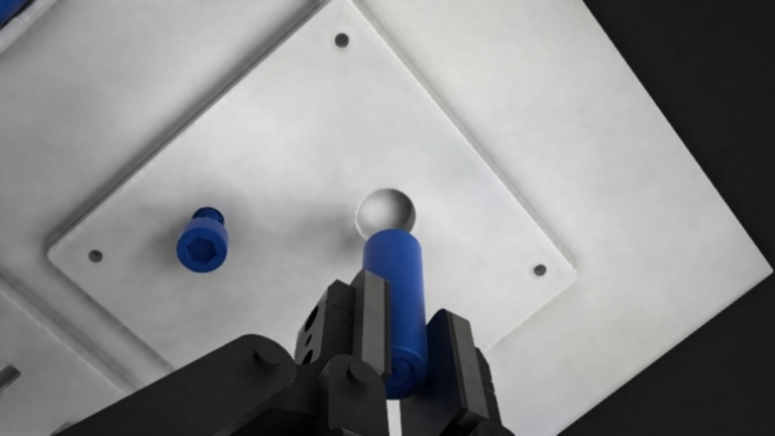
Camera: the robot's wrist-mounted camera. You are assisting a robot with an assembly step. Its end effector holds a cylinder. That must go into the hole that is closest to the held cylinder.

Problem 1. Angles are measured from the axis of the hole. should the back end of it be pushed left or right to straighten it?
right
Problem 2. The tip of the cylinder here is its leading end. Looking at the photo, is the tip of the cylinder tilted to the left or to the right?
To the right.
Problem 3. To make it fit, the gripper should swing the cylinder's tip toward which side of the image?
Left
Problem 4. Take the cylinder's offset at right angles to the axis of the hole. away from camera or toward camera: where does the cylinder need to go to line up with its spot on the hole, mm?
toward camera, 6 mm
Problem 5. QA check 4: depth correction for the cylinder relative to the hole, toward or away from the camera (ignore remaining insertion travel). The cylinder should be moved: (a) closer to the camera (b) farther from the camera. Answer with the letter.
a
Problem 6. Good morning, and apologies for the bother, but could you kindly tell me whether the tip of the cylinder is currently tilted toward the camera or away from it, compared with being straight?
Toward
